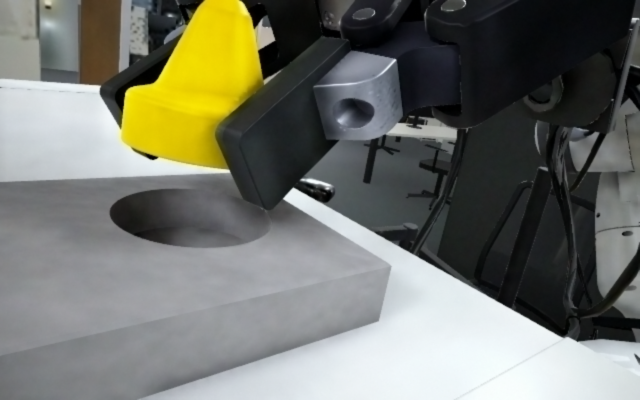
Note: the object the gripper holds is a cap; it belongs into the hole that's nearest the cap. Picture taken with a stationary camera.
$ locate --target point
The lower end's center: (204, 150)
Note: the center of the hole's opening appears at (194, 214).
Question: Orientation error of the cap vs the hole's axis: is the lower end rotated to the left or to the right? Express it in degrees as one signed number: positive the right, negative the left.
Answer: -3
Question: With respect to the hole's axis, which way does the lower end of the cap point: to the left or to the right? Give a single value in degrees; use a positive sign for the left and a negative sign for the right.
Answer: 3
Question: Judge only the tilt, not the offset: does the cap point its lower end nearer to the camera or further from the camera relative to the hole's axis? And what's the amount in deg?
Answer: nearer, 4 degrees
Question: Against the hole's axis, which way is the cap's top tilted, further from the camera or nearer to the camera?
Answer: further
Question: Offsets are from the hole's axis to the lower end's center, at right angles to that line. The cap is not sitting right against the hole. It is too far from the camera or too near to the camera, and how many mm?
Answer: Too near to the camera, by 1.3 mm.
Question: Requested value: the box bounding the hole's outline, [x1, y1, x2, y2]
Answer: [109, 188, 271, 247]
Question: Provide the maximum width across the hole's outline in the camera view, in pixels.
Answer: 163 px
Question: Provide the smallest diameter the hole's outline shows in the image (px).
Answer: 58 px
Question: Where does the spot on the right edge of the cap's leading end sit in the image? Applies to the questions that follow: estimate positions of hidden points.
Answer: (281, 162)
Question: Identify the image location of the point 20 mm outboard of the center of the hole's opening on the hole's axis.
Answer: (201, 138)
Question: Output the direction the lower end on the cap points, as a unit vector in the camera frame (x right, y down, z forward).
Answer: [-0.20, 0.95, 0.24]
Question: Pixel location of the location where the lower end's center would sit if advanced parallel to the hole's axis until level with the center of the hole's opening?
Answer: (198, 216)
